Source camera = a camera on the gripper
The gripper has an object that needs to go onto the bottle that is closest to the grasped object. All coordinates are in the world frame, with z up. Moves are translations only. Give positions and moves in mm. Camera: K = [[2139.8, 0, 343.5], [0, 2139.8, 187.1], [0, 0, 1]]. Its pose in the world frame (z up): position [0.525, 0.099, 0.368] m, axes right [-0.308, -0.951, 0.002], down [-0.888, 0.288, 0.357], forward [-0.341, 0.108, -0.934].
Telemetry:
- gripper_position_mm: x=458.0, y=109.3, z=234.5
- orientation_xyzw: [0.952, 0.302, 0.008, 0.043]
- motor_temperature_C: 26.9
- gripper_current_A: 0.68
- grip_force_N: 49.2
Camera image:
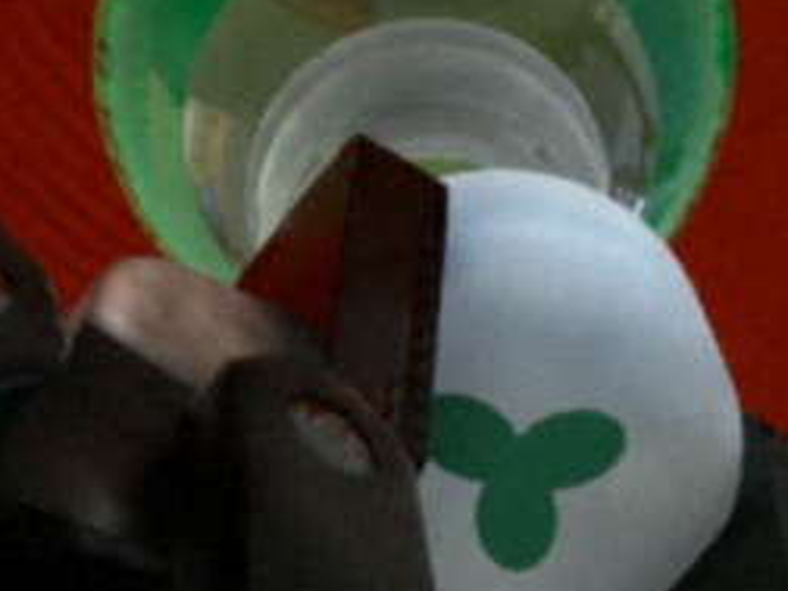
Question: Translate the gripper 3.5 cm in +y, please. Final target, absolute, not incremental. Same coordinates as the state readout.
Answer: x=458.0, y=144.3, z=234.5
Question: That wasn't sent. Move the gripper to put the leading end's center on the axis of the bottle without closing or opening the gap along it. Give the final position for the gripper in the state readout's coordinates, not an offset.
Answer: x=456.6, y=113.1, z=234.5
